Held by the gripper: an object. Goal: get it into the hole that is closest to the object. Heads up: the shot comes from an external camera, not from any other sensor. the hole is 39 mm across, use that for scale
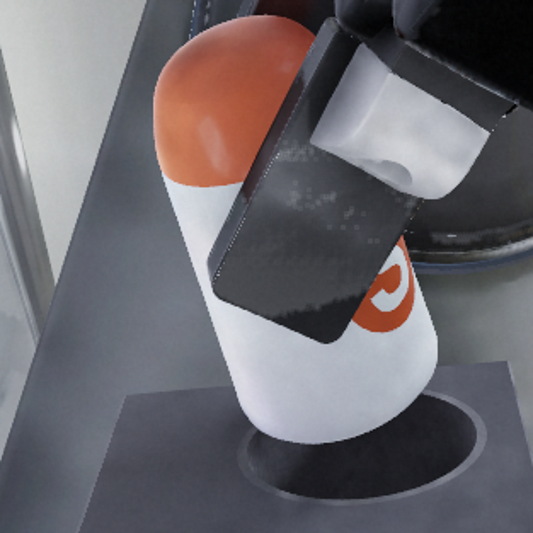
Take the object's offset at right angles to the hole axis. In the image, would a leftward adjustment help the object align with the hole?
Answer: No
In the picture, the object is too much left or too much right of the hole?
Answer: Too much left
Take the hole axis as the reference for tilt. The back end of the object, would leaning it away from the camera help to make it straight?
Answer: Yes
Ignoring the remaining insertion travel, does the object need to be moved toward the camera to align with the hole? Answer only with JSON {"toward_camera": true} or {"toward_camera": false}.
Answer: {"toward_camera": true}
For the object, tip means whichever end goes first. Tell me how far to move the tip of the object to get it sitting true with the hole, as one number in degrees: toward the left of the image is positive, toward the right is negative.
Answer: 11.0°
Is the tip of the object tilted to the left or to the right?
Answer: The tip is tilted to the right.
